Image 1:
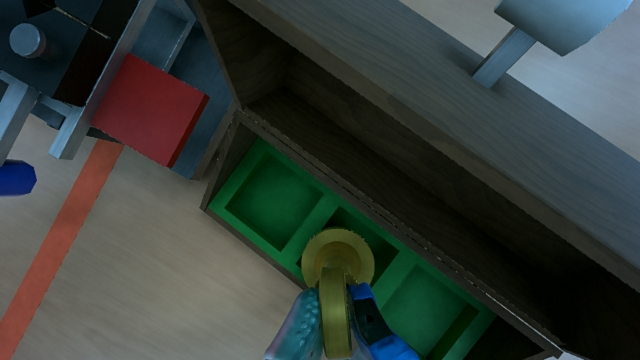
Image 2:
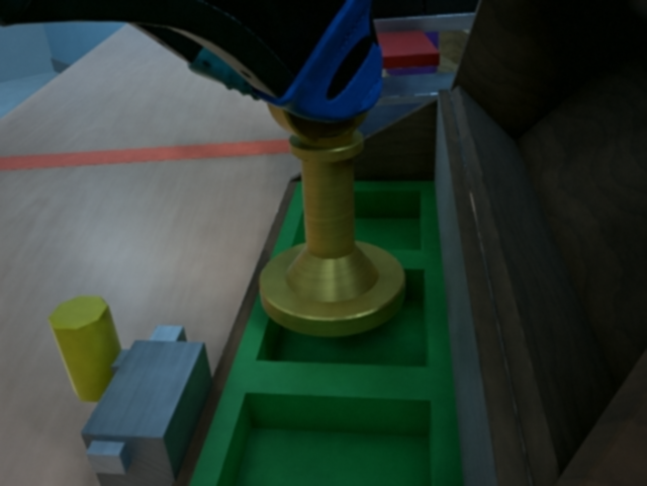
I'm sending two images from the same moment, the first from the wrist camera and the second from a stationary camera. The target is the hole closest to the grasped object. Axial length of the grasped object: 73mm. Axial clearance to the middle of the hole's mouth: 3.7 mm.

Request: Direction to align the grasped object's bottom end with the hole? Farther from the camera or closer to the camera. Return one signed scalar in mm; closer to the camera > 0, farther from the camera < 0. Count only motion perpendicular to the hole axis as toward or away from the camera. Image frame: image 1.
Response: 1.4

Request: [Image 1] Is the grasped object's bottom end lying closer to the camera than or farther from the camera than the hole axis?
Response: farther

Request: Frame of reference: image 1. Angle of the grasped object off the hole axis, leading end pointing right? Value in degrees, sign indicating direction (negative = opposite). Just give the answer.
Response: 0
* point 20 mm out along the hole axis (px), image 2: (345, 248)

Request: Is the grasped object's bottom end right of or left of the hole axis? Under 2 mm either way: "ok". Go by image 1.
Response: left

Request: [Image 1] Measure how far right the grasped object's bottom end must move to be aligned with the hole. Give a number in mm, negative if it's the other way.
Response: 5.4
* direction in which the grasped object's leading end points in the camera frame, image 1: [0.08, 0.04, 1.00]
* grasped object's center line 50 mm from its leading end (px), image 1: (336, 298)
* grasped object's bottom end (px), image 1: (337, 262)
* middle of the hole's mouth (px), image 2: (348, 310)
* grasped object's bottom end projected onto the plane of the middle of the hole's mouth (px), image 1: (337, 260)
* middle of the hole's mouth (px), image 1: (346, 257)
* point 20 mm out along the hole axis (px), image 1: (348, 268)
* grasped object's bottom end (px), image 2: (332, 292)
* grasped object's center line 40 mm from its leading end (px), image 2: (326, 158)

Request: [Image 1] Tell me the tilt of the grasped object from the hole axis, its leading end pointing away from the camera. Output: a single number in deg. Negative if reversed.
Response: 1
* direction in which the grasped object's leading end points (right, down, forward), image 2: [0.04, 0.87, 0.50]
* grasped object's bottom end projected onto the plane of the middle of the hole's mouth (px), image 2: (333, 303)

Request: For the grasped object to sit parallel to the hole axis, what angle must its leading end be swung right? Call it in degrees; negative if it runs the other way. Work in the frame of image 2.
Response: 1

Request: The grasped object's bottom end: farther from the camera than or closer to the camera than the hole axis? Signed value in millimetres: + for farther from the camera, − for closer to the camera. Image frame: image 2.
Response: 3.8

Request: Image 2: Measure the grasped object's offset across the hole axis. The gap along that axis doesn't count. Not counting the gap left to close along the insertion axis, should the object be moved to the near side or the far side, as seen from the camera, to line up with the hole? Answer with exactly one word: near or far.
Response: near
